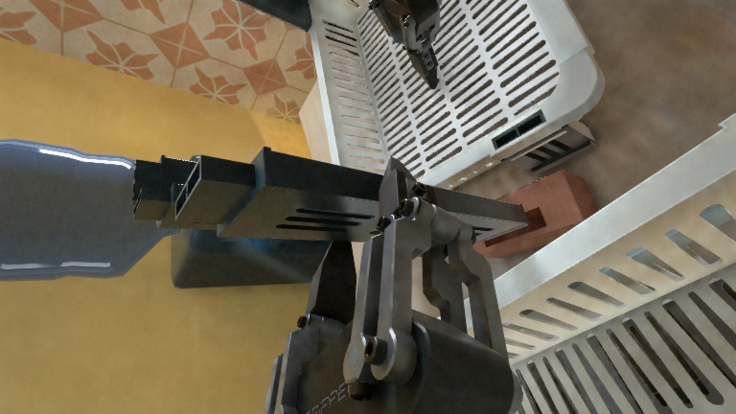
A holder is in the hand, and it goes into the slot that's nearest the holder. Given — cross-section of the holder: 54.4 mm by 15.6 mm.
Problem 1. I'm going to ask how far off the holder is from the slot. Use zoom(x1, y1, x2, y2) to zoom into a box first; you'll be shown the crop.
zoom(340, 90, 650, 400)
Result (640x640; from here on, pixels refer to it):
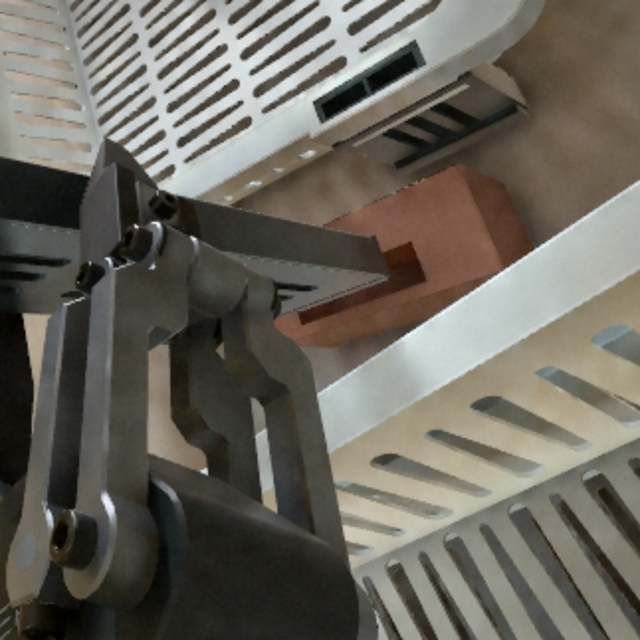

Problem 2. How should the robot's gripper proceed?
Shift the holder 0.6 mm up in the image and 2.9 mm farther from the camera. Then guide it straight in.

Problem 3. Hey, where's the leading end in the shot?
(338, 285)

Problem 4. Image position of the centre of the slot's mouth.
(353, 285)

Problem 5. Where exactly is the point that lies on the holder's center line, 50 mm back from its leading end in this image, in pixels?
(266, 277)

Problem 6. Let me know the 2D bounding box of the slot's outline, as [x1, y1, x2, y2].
[290, 241, 427, 325]

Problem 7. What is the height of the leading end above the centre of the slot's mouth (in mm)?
16.6 mm

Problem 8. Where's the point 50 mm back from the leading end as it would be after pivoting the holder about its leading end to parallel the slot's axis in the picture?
(264, 276)

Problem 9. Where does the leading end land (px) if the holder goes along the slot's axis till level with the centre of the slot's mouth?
(359, 288)
